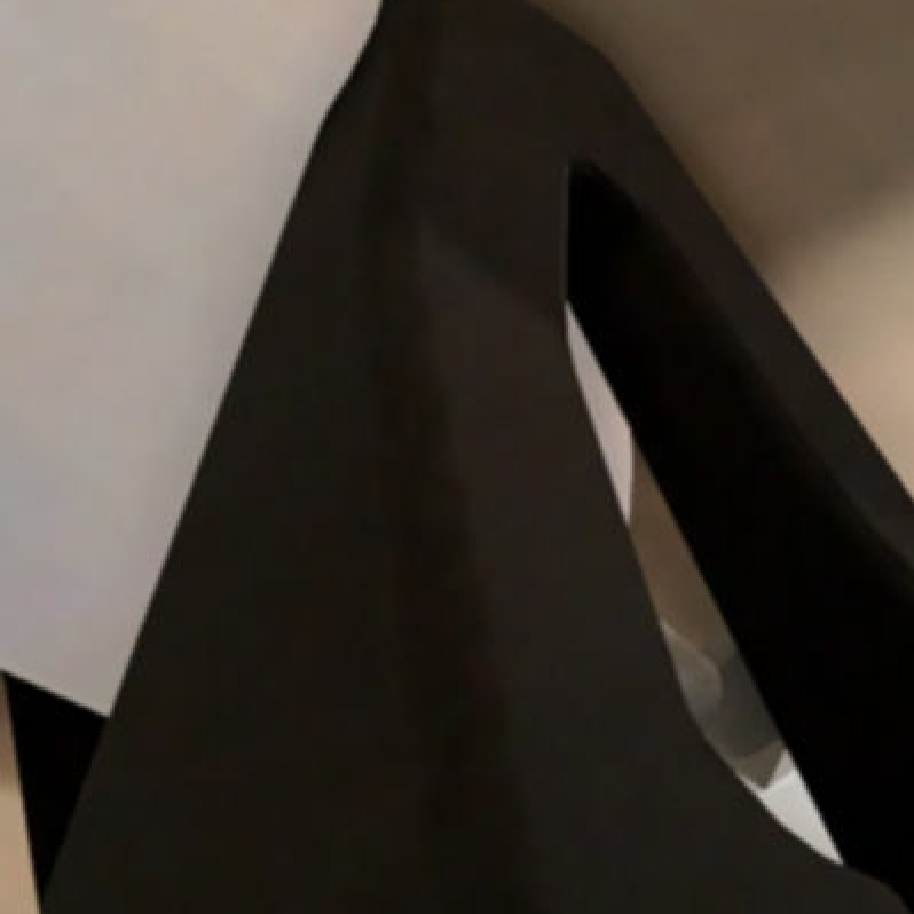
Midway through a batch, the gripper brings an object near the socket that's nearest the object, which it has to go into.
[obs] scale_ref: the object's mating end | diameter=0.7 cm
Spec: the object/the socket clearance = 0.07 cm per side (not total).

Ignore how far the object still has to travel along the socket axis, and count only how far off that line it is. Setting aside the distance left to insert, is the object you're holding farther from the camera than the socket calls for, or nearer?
Farther

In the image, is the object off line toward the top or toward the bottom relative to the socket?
Toward the bottom

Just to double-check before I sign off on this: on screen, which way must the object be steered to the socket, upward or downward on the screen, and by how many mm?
Upward, 4 mm
